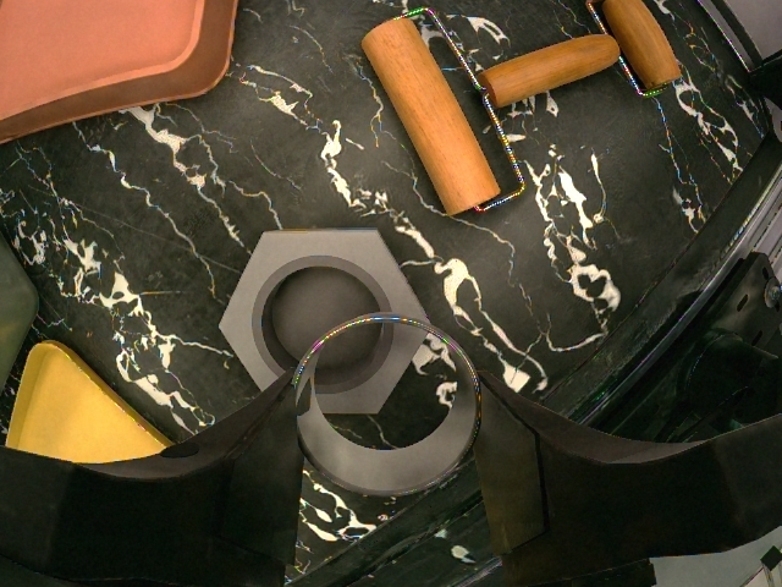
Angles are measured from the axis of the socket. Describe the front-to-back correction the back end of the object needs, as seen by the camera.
Leaning away from the camera
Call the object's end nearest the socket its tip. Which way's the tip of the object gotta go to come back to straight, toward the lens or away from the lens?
Toward
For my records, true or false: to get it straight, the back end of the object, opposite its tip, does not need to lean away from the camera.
False
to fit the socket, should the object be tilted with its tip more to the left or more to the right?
left
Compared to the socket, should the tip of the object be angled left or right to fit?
Left.
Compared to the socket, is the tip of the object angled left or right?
Right.
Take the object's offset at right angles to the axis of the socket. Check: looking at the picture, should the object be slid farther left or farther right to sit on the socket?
Farther left
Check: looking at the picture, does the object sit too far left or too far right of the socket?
Too far right
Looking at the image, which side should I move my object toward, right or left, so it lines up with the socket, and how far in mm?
Left, 31.7 mm
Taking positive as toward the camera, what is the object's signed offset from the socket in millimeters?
-5.4 mm
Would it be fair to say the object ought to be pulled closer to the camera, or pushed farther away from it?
pulled
